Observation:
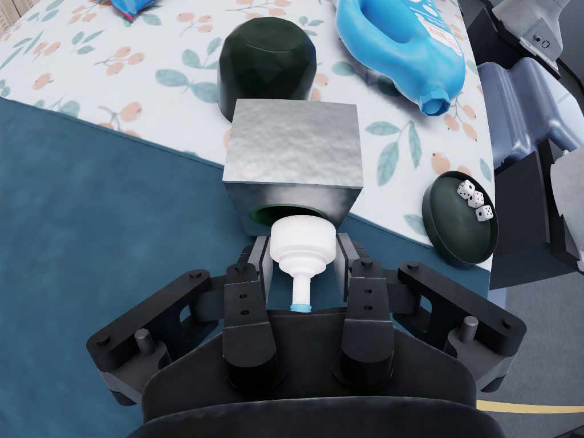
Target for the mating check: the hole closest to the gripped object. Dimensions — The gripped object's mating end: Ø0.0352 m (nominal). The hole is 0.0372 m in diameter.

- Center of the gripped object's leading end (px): (303, 230)
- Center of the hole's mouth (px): (288, 218)
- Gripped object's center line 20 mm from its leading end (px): (302, 265)
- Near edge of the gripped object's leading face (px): (304, 214)
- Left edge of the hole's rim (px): (253, 217)
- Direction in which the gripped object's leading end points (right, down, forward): [0.04, -0.87, 0.50]
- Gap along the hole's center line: 5 mm
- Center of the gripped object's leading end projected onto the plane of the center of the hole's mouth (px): (303, 222)
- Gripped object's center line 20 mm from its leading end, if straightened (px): (302, 267)
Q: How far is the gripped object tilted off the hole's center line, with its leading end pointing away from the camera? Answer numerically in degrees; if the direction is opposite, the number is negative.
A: 10.9
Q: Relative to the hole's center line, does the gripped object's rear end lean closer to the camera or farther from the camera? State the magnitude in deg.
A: 10.9 degrees closer
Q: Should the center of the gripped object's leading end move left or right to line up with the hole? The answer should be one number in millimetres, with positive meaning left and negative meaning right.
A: 8
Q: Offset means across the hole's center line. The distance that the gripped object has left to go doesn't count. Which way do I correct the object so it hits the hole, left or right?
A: left
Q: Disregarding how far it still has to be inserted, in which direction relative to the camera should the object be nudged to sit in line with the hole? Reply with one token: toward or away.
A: toward
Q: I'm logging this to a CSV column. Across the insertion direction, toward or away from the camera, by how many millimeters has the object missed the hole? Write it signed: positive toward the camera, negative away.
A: -6
